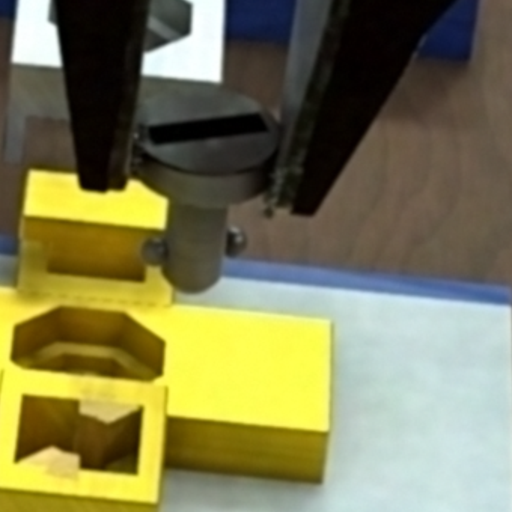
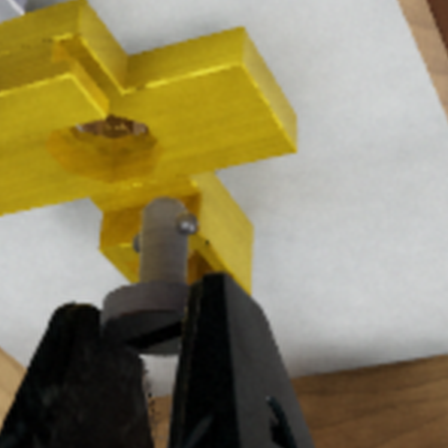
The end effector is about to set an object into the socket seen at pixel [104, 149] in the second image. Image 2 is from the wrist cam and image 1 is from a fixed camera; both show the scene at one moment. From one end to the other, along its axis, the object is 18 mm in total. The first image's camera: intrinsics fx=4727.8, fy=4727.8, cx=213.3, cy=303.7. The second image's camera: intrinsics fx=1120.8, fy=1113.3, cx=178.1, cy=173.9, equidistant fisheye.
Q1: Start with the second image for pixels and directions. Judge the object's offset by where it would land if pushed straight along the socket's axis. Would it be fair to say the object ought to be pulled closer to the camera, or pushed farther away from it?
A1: pushed
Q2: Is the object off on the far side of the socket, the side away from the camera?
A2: No
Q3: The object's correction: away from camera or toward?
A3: Away from the camera.
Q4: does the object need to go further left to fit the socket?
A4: yes
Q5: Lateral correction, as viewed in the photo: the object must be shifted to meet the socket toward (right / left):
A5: Left
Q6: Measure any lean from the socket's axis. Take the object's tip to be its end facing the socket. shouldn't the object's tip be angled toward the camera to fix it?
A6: no
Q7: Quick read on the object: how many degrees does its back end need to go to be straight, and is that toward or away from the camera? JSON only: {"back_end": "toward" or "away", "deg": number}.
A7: {"back_end": "toward", "deg": 4}
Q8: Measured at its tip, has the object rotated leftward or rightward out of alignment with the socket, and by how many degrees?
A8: Leftward, 2°
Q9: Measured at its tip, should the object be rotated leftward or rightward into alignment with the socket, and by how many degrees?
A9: Rightward, 2°
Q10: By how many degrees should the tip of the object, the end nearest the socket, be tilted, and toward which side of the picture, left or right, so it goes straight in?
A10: 2° to the right
